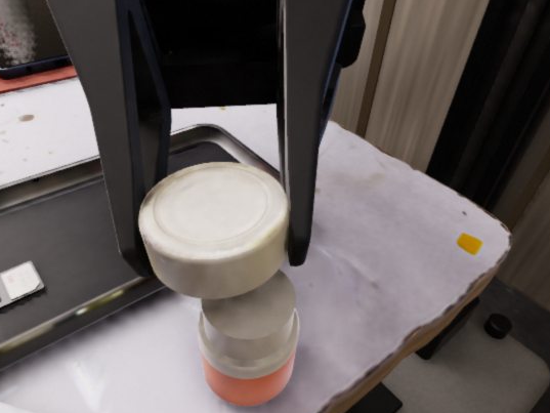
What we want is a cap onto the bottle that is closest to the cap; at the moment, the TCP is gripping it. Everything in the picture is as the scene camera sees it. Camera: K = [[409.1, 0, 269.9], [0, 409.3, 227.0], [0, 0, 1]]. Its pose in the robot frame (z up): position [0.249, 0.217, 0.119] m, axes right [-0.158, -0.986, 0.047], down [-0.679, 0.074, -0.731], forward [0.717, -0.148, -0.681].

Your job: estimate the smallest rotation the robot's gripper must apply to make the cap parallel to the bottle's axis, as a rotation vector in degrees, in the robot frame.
[3, -1, 0]

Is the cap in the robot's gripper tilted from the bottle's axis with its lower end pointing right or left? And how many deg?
Right, 3.2°

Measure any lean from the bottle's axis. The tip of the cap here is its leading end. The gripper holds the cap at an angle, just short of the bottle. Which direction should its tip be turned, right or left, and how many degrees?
Left, 3.2 degrees

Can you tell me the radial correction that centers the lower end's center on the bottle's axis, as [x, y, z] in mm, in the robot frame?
[-3.2, -6.4, 0.0]

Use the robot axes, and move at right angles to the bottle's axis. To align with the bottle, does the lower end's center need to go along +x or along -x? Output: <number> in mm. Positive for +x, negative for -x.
-3

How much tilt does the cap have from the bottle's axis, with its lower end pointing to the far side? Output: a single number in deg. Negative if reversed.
-0.7

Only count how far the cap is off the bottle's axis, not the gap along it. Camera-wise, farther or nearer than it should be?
Farther

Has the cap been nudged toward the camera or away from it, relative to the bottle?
Away from it
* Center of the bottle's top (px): [248, 296]
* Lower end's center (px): [220, 243]
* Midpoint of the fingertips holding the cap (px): [219, 263]
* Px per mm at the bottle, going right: 4.0
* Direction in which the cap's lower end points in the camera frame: [0.01, 0.74, 0.68]
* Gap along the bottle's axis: 16 mm
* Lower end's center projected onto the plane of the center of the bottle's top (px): [222, 288]
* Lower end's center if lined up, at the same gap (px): [249, 251]
